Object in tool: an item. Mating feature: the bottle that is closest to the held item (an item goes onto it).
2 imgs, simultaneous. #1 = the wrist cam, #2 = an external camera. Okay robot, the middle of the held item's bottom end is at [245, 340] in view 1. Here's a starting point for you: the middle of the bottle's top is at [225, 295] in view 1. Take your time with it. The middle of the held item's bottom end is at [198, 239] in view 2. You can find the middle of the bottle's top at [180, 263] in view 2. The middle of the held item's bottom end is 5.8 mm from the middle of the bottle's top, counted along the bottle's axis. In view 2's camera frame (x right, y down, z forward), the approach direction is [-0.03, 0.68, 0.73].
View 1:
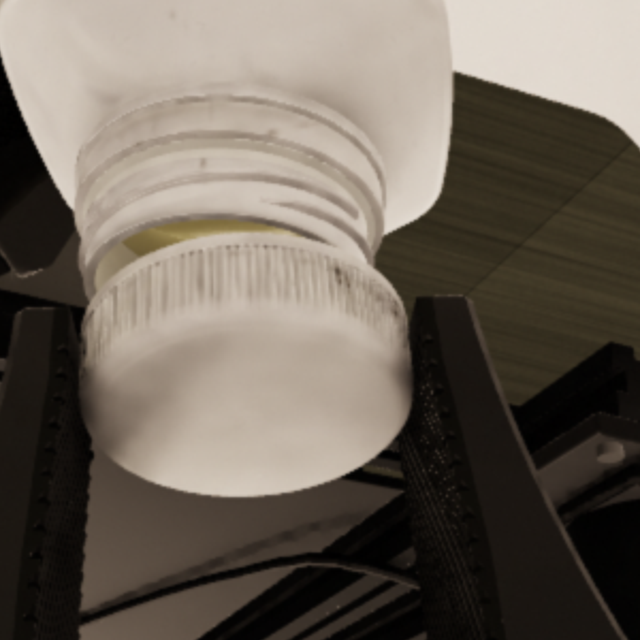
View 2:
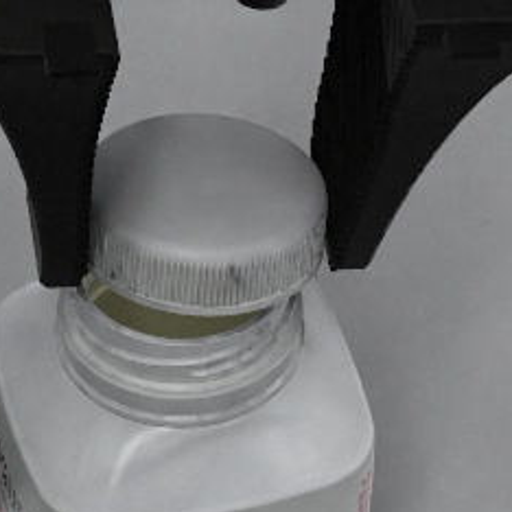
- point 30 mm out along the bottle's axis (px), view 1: [211, 524]
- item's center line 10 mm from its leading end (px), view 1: [248, 408]
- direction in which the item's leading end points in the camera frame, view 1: [-0.06, -0.80, 0.60]
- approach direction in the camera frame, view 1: [0.03, -0.87, 0.49]
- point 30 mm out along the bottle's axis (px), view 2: [182, 127]
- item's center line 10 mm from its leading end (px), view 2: [202, 188]
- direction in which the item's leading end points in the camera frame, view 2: [-0.08, 0.78, 0.62]
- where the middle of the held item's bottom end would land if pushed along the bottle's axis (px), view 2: [198, 264]
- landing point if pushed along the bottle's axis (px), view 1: [247, 299]
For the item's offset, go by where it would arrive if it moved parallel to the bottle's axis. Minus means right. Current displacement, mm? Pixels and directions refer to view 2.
-2.8 mm
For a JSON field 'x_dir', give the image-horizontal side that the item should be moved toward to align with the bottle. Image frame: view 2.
left
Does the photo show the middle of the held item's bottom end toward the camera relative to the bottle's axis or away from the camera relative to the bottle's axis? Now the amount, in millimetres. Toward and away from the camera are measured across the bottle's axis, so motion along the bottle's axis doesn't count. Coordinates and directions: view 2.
toward, 0.3 mm
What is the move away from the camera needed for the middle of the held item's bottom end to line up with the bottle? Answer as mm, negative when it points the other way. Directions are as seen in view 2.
0.3
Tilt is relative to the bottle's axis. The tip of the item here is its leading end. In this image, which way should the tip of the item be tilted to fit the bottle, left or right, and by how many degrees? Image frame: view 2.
Right, 3.1 degrees
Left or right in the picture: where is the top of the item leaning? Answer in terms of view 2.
Right
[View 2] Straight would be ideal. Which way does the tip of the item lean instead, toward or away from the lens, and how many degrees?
Toward the lens, 8.6°
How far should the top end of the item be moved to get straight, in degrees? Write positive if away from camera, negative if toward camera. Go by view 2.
-8.6°
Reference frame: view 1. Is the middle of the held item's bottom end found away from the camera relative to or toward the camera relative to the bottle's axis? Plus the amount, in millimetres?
away, 0.6 mm
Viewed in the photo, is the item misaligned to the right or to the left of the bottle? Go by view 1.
Right
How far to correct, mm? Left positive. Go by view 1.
2.7 mm
